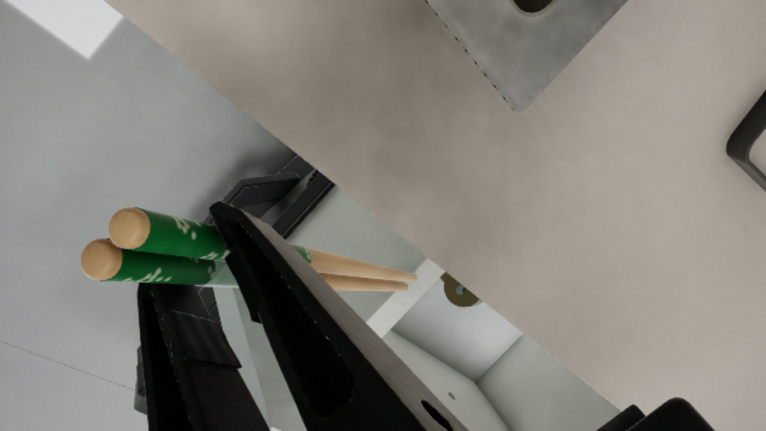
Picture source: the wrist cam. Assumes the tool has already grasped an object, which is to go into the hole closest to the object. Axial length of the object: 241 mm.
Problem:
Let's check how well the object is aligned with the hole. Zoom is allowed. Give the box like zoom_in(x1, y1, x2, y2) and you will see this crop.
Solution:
zoom_in(370, 220, 490, 340)
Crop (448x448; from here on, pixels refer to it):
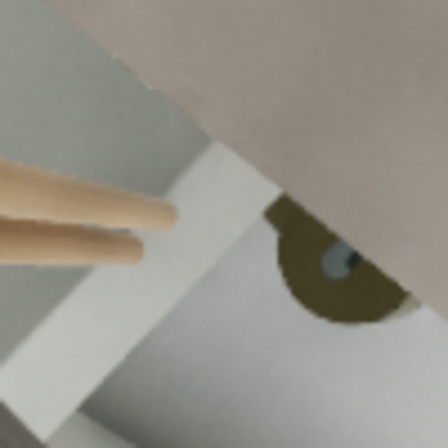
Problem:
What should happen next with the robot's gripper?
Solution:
Swing the object's back end 4° left, pivoting on its leading end. Shift the object 0.0083 m right and 0.0016 m down in the image. Then guide it straight in.
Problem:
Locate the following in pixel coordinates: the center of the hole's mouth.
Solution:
[348, 250]
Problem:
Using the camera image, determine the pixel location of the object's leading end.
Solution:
[147, 233]
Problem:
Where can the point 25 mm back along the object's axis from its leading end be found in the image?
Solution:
[111, 228]
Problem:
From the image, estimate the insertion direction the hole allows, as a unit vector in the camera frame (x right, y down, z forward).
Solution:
[0.31, 0.13, 0.94]
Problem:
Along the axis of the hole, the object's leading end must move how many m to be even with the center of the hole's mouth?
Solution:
Hard to tell from nearly end-on: probably 0.0950 to 0.1410 m. A side view would help.
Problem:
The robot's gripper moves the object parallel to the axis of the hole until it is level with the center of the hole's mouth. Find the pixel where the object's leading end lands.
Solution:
[309, 243]
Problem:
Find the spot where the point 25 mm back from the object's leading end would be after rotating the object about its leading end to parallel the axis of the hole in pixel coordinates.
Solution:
[100, 230]
